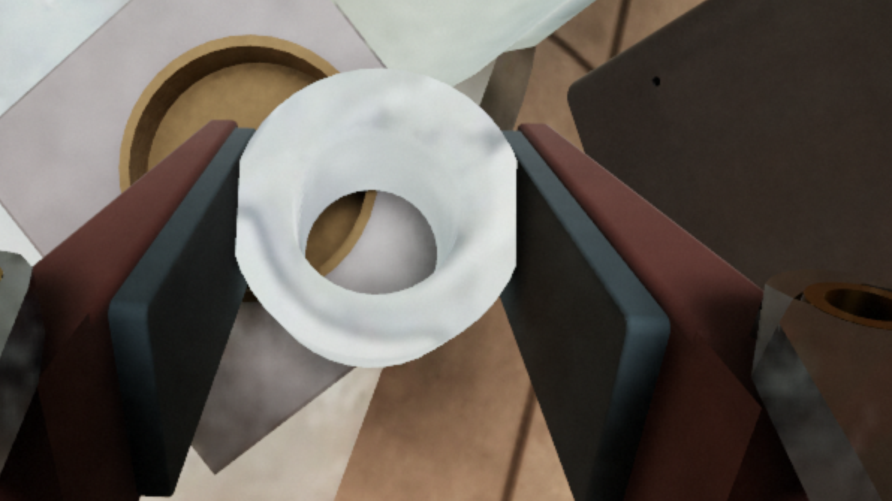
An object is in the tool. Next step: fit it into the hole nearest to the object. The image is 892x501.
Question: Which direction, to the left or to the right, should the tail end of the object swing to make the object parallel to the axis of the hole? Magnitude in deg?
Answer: Left, 1°
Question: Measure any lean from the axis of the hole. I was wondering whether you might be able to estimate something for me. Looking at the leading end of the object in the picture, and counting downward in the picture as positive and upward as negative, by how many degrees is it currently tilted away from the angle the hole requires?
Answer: +11°
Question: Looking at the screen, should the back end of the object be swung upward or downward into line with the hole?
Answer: downward
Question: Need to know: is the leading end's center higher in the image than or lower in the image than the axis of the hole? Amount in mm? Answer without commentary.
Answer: Lower, 14.5 mm
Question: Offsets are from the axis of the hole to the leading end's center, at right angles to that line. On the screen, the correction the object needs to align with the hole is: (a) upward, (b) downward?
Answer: (a) upward
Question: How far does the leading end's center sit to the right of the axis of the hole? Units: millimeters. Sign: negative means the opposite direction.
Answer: 21.6
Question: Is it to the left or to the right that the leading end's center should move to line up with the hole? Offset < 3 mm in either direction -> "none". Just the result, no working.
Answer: Left
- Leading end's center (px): x=370, y=253
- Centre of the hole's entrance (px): x=246, y=170
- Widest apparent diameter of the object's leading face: 228 px
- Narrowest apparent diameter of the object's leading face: 222 px
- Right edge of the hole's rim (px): x=368, y=169
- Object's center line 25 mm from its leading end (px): x=375, y=214
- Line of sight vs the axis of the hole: 13°
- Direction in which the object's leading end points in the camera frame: [0.06, 0.10, 0.99]
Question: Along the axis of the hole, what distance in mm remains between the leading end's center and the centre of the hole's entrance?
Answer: Can't tell exactly when looking along the axis: probably 0 to 7 mm. A side view would settle it.
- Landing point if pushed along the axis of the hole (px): x=370, y=254
